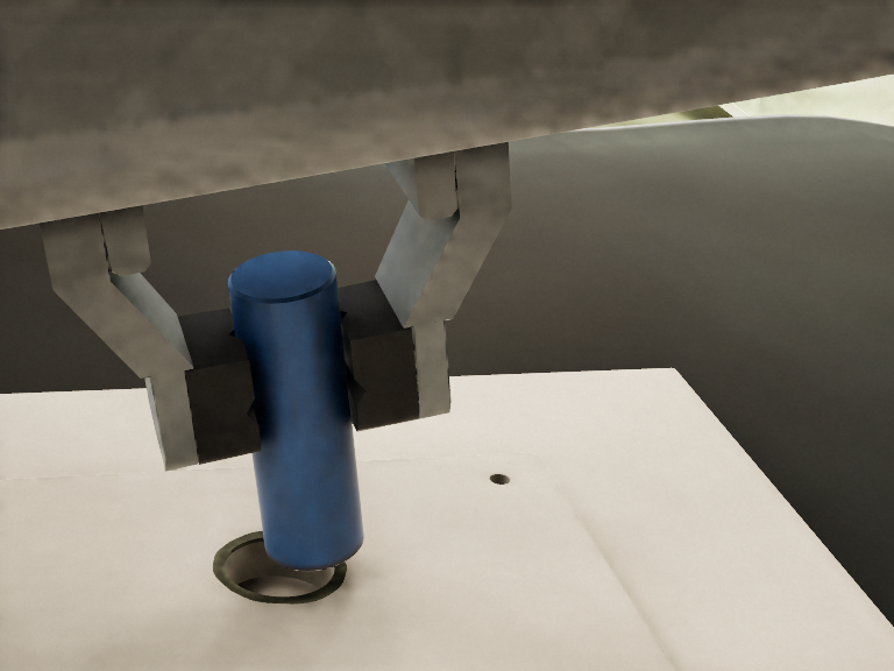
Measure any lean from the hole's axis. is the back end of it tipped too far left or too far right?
left
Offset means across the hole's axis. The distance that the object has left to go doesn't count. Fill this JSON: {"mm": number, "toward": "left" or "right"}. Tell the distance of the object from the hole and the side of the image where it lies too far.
{"mm": 5.4, "toward": "right"}
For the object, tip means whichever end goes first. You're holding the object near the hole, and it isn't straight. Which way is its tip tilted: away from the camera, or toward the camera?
away
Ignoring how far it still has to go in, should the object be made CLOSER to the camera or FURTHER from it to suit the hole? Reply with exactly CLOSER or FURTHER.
FURTHER
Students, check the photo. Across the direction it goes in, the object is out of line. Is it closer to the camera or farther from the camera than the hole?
Closer
